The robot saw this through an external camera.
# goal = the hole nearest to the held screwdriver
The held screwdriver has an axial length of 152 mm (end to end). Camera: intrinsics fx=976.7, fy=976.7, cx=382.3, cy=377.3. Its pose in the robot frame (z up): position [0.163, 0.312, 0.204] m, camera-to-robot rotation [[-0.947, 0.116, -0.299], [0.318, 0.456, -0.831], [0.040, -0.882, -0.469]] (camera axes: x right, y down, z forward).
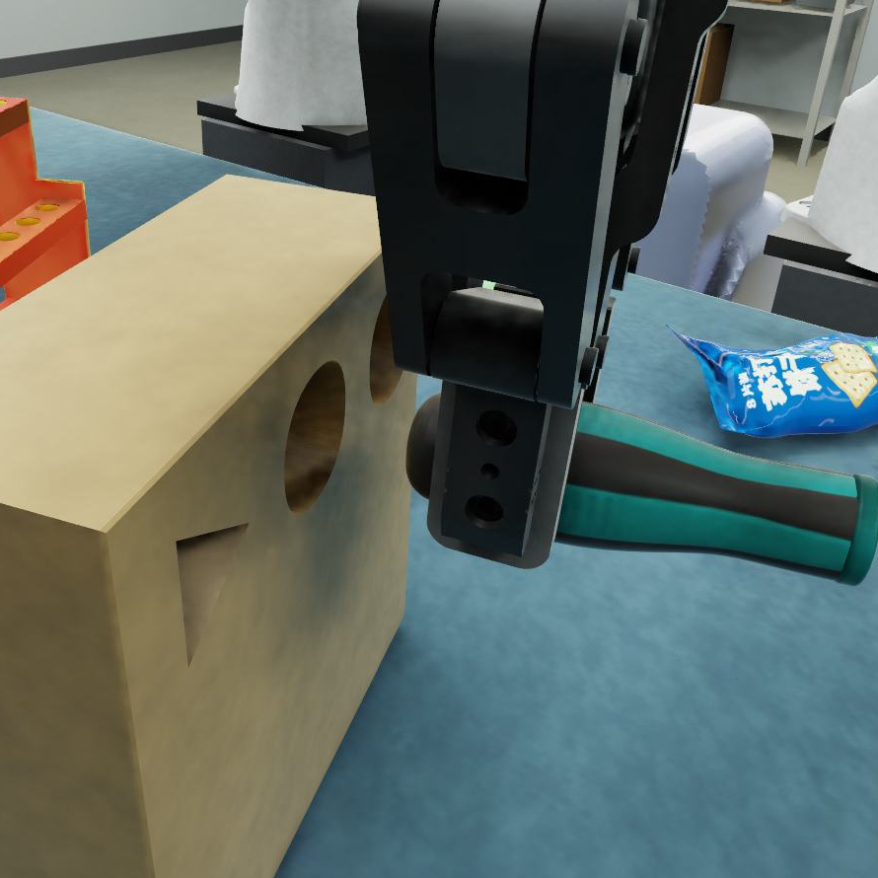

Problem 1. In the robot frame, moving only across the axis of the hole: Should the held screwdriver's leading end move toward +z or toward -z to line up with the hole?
-z

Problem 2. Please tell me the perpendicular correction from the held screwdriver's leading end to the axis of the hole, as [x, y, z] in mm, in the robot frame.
[3.5, 4.3, -0.8]

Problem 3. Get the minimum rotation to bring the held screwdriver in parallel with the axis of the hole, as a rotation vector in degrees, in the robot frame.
[0, 0, -2]

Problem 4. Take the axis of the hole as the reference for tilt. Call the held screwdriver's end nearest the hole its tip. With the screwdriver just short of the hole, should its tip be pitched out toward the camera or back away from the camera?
Back away from the camera

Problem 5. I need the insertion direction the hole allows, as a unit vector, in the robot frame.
[0.78, -0.63, 0.00]

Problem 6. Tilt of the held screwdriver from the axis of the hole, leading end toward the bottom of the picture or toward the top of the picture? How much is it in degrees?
Down, 1°

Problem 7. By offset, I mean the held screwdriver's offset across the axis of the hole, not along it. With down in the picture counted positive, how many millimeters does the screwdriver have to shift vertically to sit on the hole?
3.7 mm

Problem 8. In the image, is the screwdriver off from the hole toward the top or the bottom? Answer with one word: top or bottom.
top

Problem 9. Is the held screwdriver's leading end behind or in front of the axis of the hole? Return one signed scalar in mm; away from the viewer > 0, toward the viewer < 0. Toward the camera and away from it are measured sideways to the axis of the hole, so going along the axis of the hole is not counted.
+4.2

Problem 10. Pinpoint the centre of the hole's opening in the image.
[316, 437]

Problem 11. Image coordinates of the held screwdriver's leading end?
[413, 439]

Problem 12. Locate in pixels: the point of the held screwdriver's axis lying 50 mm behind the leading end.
[681, 494]

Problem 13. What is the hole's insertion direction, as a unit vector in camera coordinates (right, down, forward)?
[-0.94, -0.20, 0.29]

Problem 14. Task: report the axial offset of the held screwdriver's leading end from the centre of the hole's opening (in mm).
17.9 mm

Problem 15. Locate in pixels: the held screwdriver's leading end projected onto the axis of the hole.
[404, 457]

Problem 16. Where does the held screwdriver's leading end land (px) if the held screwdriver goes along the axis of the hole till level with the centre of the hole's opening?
[328, 420]
